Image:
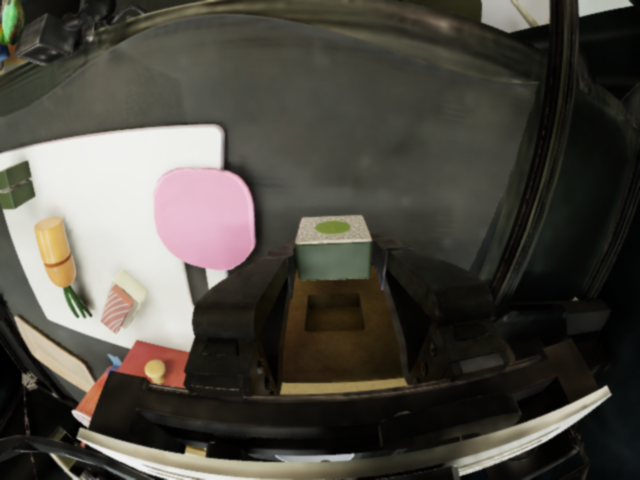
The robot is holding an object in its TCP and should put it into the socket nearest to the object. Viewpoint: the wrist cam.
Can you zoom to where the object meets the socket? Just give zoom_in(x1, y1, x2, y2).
zoom_in(250, 200, 440, 390)
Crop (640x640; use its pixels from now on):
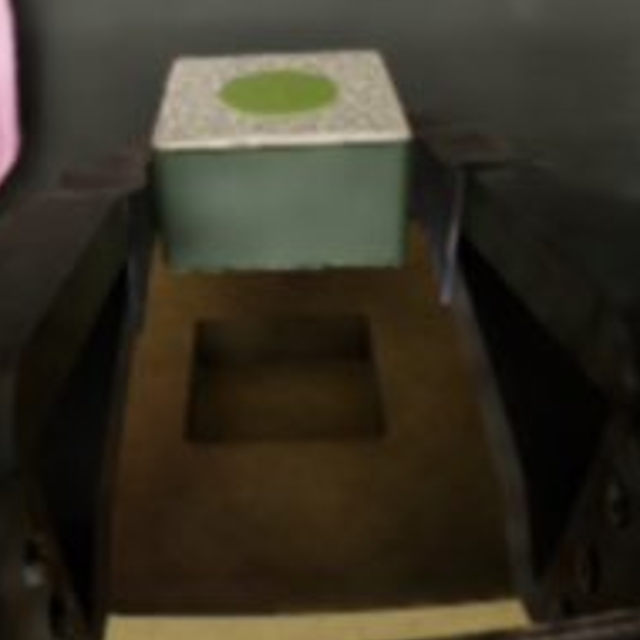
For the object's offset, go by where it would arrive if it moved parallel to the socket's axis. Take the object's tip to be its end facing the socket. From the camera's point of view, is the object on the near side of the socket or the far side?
The near side.
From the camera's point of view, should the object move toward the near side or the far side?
Toward the far side.
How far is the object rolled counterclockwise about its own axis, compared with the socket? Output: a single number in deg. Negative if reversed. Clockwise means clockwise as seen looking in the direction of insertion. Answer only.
0
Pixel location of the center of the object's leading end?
(282, 205)
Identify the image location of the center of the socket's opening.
(283, 374)
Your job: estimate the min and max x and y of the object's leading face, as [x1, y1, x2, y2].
[162, 148, 408, 274]
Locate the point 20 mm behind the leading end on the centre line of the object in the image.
(279, 99)
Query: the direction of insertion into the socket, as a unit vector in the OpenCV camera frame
[0.06, 0.88, 0.46]
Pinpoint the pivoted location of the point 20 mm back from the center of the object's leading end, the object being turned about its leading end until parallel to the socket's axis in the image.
(278, 98)
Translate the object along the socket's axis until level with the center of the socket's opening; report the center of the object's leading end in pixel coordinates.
(289, 404)
